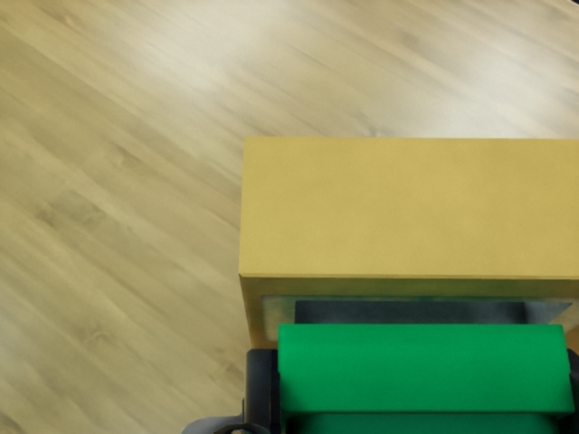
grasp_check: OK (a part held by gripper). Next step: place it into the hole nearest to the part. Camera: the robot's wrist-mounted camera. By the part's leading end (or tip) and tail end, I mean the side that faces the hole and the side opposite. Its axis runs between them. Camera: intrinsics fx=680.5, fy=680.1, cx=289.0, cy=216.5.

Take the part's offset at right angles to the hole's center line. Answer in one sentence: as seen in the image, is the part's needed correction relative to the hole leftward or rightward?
Its needed correction is rightward.
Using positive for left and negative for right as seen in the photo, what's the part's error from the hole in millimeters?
+3.5 mm
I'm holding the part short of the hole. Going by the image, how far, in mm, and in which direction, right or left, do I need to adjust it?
3.5 mm, right
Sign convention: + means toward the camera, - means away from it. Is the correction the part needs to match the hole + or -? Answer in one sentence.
The correction is -.
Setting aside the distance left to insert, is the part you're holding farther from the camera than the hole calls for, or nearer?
Nearer
